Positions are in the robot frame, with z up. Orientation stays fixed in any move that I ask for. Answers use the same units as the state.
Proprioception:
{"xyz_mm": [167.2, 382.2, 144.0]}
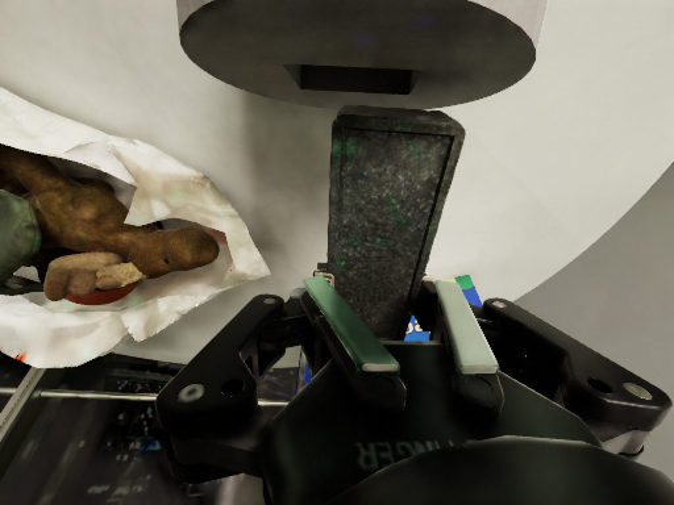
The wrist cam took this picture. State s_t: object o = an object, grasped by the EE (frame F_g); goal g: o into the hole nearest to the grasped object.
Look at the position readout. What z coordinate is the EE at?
144.0 mm
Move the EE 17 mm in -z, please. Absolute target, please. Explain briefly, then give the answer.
Now at [167.2, 382.2, 144.0]
Move by [0.0, 0.0, -17.0]
x: 167.2 + 0.0 = 167.2
y: 382.2 + 0.0 = 382.2
z: 144.0 - 17.0 = 127.0
Answer: [167.2, 382.2, 127.0]
